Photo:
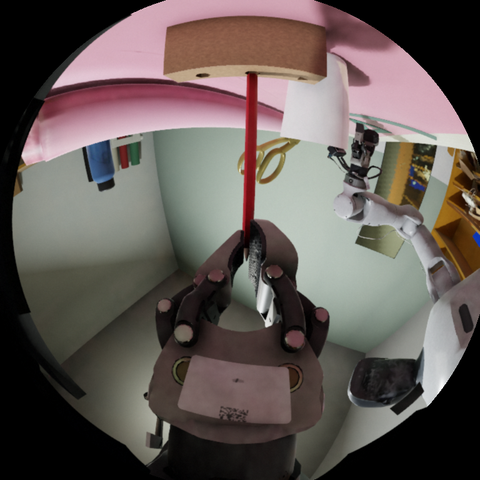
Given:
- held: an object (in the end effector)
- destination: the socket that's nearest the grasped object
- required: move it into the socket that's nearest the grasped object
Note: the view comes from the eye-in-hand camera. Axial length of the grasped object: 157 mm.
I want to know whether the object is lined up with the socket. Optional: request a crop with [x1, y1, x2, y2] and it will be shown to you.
[220, 40, 320, 140]
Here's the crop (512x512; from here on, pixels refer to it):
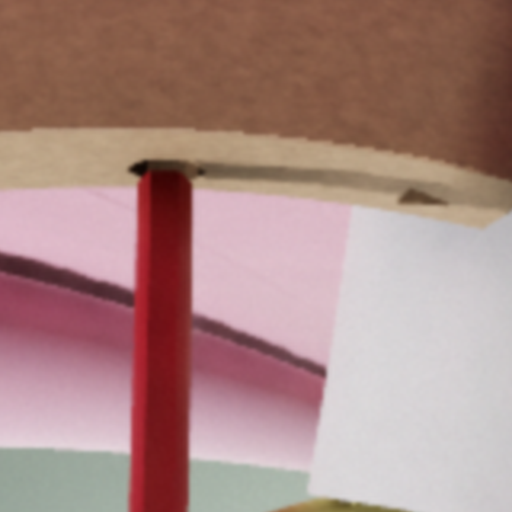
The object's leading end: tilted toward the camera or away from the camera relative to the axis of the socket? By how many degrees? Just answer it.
18° away
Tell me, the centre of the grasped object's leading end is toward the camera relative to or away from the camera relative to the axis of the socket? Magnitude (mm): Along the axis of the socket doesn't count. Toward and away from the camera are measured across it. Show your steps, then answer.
Leading end at [165, 182], socket at [166, 170]
Gap along the axis ≈ 2.9 mm
Pushed straight in, it lands at [165, 167]
Its miss has a component of 2.8 px toward the camera
Scale that way ≈ 1.79 px/mm
Offset = 2.8 / 1.79 = 1.6 mm
Final answer: 1.6 mm toward
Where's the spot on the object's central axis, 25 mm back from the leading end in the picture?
[163, 303]
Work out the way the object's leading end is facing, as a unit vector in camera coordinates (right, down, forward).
[0.03, -0.95, -0.31]
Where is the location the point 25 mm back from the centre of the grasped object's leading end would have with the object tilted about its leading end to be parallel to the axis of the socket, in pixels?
[161, 318]
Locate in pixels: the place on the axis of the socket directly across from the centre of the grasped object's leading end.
[165, 185]
